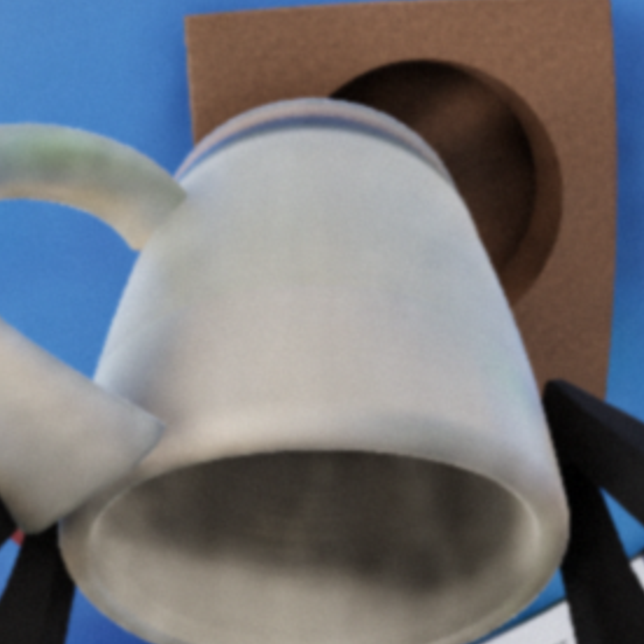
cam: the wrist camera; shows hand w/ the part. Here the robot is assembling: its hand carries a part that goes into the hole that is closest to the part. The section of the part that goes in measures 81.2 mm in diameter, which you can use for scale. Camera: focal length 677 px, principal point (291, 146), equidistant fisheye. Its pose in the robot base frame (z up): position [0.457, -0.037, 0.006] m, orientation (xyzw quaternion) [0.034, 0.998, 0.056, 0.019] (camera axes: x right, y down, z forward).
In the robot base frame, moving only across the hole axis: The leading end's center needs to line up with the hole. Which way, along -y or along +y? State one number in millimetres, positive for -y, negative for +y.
5

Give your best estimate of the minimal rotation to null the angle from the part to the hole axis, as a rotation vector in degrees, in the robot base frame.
[15, 1, 0]

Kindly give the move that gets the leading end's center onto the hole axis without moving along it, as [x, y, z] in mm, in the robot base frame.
[-32.5, -5.4, 0.0]

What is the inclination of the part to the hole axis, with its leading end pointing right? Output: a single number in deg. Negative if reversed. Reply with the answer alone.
-2

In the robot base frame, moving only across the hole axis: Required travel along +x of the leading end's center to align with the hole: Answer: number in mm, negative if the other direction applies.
-32

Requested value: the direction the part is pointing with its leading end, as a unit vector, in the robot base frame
[0.01, -0.26, -0.97]

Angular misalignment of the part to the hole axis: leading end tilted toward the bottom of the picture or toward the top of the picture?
Up

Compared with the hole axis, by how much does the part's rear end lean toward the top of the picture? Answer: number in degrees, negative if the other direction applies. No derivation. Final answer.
-15

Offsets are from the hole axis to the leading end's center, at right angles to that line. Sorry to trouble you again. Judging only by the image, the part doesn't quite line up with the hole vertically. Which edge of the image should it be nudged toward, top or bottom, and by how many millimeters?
Top, 8 mm

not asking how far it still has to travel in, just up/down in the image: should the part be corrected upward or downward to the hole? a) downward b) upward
b

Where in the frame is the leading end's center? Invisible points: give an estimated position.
(312, 245)

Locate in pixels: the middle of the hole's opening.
(426, 206)

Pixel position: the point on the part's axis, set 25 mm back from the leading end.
(314, 298)

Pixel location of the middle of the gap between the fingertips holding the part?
(314, 427)

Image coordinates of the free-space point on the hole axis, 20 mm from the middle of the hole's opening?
(438, 222)

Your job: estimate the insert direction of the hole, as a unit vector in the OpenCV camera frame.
[0.03, -0.11, 0.99]

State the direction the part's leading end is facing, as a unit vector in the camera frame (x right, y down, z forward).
[0.01, -0.36, 0.93]

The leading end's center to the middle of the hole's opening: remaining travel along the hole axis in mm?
Hard to tell when looking along the axis: about 1 to 21 mm. A look from the side would help.

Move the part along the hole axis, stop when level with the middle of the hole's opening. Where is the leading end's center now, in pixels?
(312, 233)

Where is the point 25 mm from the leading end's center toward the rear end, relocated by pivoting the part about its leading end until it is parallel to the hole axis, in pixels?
(311, 273)
